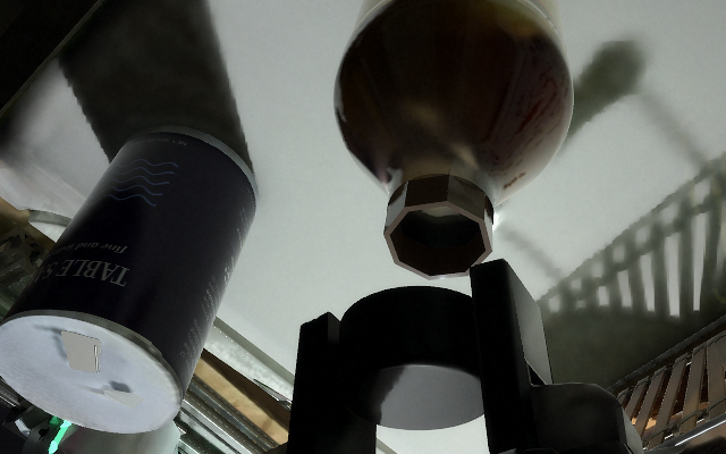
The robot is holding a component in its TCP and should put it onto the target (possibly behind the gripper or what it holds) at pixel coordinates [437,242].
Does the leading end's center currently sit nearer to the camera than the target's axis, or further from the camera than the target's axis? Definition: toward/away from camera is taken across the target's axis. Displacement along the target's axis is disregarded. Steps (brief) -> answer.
Leading end at (416, 328), target at (437, 242)
Gap along the axis ≈ 28.2 mm
Pushed straight on, it lands at (427, 234)
Its miss has a component of 7.4 px nearer to the camera
Scale that way ≈ 3.18 px/mm
Offset = 7.4 / 3.18 = 2.3 mm
So: nearer
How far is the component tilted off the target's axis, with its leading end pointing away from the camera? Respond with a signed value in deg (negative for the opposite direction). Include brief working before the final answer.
If it were straight, the component would be seen about 50° from end-on
It's seen about 59° from end-on
Its back end leans 59 - 50 = 9° further from the camera, so its leading end points nearer to the camera
So: -9
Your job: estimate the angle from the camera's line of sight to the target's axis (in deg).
43
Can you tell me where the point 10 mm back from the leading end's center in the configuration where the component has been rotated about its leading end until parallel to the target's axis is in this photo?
(412, 369)
